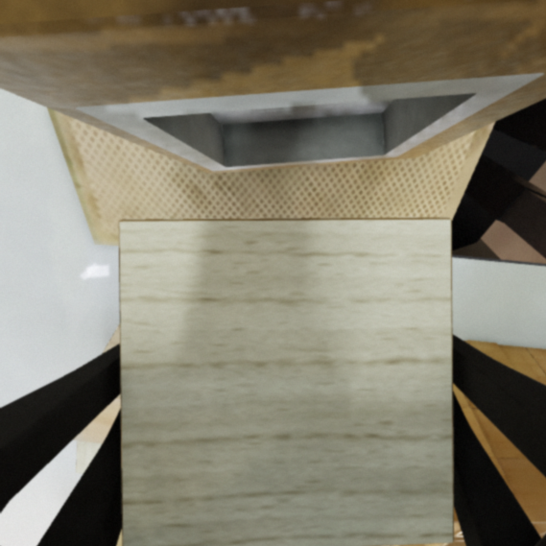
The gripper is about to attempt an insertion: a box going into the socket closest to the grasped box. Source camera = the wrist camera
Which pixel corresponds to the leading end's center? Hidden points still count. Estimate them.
(291, 227)
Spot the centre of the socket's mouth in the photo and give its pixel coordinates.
(307, 143)
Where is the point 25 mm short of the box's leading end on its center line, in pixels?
(291, 291)
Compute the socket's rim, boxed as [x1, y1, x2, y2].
[141, 93, 478, 167]
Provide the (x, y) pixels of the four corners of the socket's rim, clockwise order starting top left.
(141, 117), (478, 93), (384, 155), (225, 167)
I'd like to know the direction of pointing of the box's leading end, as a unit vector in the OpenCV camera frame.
[-0.01, -1.00, 0.00]
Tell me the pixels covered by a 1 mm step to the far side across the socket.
0.6
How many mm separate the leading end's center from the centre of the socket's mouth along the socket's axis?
32.3 mm
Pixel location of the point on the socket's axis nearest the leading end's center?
(313, 224)
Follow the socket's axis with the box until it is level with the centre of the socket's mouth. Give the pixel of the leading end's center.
(284, 141)
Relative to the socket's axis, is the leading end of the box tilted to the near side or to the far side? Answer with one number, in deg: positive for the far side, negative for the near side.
6
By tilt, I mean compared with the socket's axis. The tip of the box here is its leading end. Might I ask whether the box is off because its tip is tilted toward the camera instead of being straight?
No
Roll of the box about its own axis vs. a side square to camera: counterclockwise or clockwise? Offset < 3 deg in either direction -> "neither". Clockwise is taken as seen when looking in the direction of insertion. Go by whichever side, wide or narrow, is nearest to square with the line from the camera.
neither
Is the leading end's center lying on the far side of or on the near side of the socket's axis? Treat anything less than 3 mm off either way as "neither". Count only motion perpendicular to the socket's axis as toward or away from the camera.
Near side
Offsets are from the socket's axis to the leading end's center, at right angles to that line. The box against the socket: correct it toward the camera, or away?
away
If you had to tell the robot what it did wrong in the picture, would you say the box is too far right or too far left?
I'd say it's too far left.
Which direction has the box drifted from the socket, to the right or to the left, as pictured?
It has drifted to the left.
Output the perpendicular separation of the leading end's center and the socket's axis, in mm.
10.6
